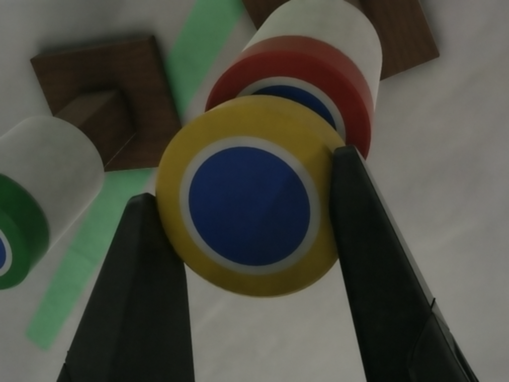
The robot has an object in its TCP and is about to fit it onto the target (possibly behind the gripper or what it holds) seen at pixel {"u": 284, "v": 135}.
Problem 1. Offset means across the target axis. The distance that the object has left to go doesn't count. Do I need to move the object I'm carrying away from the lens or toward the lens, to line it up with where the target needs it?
I need to move it toward the lens.
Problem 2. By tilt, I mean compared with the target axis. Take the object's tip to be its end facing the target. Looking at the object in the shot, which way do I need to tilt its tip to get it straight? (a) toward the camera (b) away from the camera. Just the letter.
a
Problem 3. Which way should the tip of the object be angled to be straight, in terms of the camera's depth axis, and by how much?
Toward the camera, 10.4°
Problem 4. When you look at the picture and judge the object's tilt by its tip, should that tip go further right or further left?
The tip should go further left.
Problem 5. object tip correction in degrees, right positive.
-6.9
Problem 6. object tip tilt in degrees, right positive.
6.9
